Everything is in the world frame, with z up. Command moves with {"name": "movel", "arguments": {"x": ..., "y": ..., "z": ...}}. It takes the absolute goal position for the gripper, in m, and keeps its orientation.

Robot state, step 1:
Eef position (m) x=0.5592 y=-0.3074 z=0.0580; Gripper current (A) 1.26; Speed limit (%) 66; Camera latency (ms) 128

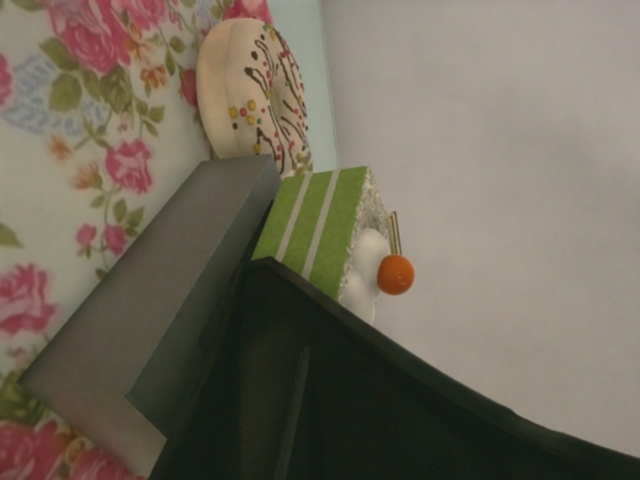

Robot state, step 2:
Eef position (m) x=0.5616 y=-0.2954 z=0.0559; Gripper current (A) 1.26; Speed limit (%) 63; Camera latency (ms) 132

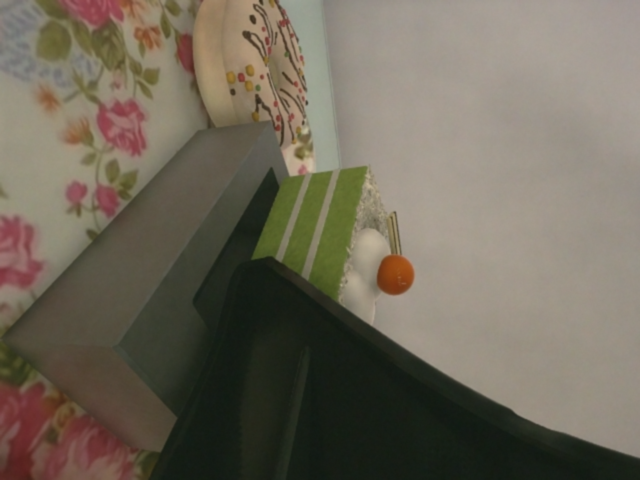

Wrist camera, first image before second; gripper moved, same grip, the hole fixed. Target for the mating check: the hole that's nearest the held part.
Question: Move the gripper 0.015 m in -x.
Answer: {"name": "movel", "arguments": {"x": 0.5466, "y": -0.2954, "z": 0.0559}}
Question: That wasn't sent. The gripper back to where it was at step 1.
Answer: {"name": "movel", "arguments": {"x": 0.5592, "y": -0.3074, "z": 0.0580}}
